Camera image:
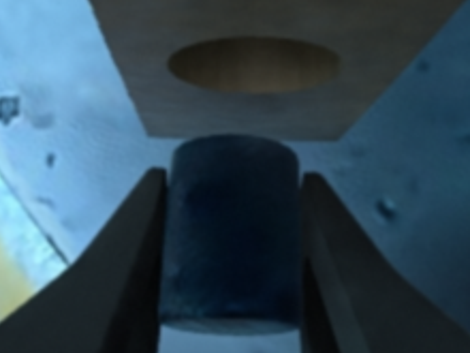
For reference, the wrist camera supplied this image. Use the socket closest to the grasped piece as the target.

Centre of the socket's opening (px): (255, 69)
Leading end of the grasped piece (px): (234, 159)
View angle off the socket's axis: 71°
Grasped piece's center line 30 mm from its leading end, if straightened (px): (233, 320)
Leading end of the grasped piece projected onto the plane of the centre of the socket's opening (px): (235, 101)
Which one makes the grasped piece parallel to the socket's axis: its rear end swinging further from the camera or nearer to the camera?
Further
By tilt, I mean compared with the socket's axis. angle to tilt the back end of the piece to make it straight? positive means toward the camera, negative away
-13°
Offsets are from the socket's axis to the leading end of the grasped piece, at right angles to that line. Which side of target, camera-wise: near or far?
Far.
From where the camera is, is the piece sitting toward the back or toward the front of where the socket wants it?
back
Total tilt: 13°
